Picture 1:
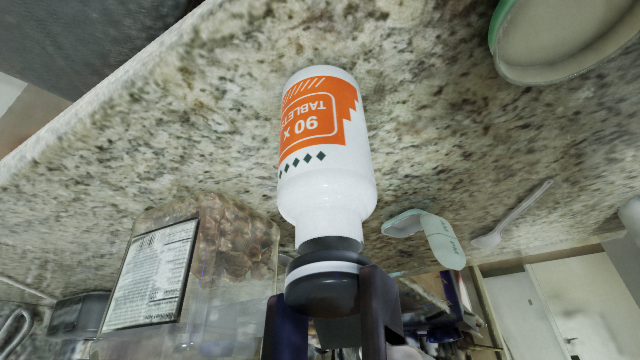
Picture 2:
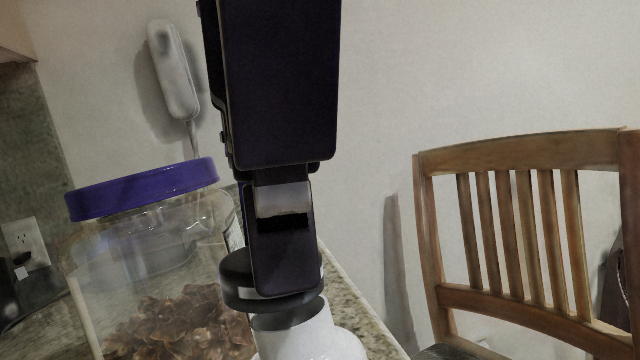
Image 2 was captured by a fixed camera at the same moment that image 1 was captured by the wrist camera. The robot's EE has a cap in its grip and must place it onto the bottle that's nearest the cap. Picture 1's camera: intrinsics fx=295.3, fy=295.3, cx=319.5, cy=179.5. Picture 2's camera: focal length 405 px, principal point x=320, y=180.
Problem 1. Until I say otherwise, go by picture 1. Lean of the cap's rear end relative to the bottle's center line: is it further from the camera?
No

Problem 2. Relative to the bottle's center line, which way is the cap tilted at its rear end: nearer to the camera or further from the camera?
Nearer

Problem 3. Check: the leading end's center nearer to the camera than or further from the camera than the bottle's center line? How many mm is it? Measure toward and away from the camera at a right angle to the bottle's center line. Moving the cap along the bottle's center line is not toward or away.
4.1 mm further

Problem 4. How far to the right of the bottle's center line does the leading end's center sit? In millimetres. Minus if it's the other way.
-0.3

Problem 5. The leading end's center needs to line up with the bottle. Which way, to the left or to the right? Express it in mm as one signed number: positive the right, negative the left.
0.3
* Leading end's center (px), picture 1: x=330, y=271
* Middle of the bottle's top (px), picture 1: x=329, y=248
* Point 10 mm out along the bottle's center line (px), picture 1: x=331, y=270
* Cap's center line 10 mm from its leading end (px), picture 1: x=331, y=293
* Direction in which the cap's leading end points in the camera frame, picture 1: [-0.02, -0.72, 0.69]
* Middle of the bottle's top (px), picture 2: x=289, y=311
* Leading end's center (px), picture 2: x=273, y=289
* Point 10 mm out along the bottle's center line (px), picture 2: x=282, y=287
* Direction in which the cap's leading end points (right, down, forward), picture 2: [0.08, 0.98, 0.16]
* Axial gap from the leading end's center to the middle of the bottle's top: 9.5 mm
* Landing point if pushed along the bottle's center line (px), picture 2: x=280, y=311
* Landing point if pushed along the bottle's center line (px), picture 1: x=329, y=251
